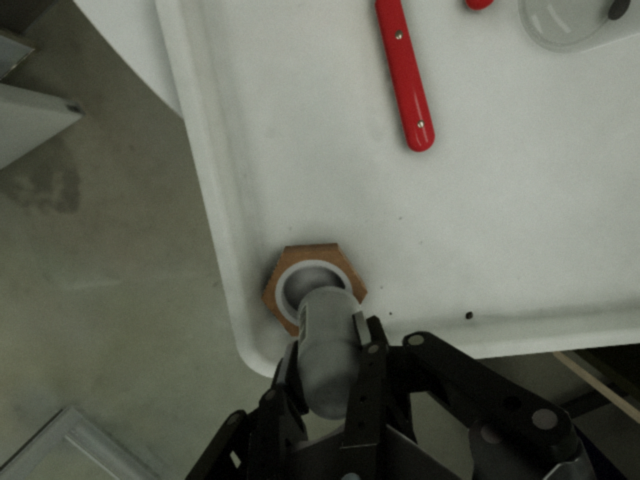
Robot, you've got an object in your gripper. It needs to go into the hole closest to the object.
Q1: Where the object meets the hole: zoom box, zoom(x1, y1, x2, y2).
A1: zoom(220, 230, 450, 460)
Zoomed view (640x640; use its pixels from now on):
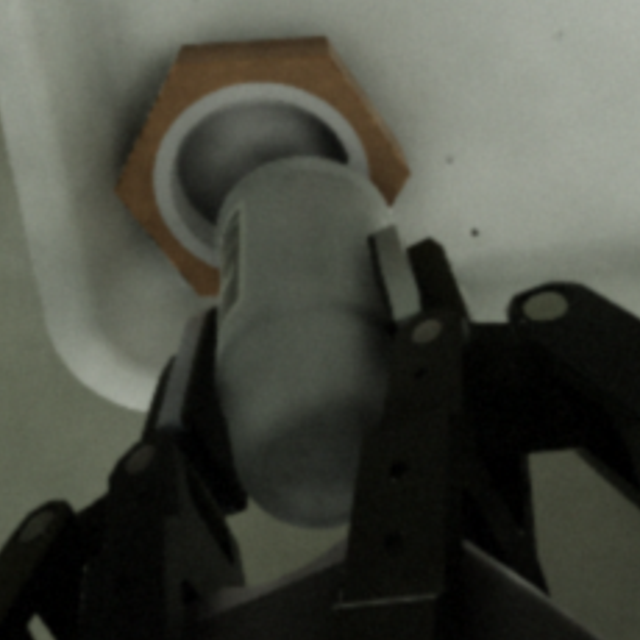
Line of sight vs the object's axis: 30°
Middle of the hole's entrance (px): (261,183)
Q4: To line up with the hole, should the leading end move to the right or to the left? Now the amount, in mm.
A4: 11 mm left
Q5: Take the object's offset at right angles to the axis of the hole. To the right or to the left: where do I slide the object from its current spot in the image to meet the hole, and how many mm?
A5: To the left, 11 mm
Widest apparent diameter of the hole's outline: 182 px
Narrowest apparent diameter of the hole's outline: 163 px
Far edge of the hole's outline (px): (262,262)
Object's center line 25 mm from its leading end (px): (308,295)
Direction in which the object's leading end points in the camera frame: [0.00, -0.26, 0.97]
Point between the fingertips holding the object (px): (308,296)
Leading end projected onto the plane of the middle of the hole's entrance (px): (304,230)
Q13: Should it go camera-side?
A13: Yes.
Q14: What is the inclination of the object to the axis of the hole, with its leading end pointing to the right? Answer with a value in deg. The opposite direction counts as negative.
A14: 0
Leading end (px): (304,236)
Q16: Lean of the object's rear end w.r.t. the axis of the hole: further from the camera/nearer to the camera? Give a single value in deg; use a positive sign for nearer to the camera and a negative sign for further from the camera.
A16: 1
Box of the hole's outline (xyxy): [171, 99, 352, 262]
